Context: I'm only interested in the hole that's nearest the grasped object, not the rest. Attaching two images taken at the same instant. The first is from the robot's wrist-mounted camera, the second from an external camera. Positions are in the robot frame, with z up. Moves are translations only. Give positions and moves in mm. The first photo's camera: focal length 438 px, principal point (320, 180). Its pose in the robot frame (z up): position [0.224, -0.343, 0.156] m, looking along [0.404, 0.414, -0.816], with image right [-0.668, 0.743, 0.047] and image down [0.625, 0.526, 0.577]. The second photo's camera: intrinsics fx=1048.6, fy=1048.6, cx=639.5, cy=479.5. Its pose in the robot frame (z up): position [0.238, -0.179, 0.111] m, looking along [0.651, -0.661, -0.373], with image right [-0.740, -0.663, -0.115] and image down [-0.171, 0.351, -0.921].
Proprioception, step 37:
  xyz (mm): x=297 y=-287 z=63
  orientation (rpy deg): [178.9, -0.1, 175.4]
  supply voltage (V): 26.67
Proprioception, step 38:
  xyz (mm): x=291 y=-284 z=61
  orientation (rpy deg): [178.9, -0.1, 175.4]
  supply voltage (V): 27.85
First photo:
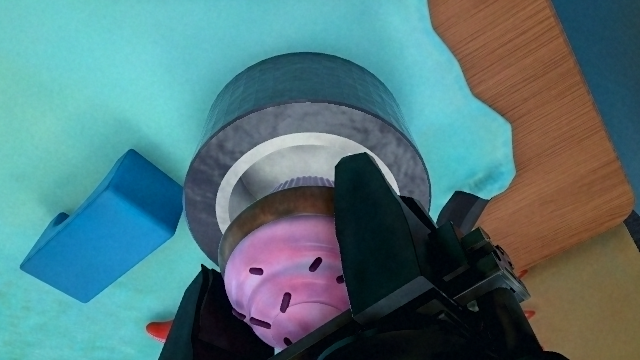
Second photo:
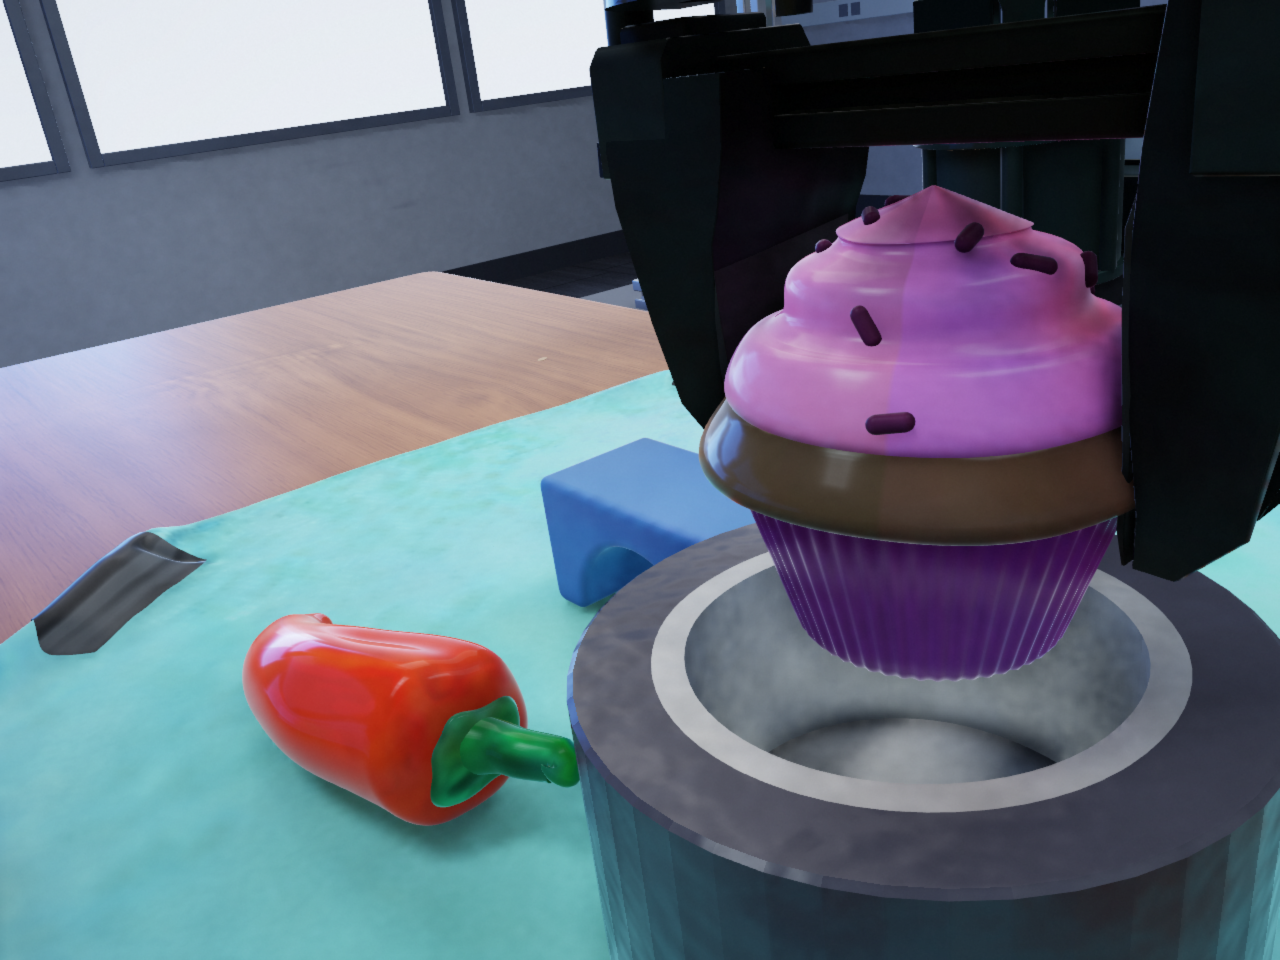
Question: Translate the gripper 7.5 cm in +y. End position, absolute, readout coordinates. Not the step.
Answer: x=291 y=-209 z=61
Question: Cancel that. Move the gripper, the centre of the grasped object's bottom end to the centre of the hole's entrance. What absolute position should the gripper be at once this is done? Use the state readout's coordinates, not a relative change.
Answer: x=293 y=-282 z=58
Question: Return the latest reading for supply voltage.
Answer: 27.85 V
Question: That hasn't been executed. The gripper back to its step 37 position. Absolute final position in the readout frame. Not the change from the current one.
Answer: x=297 y=-287 z=63
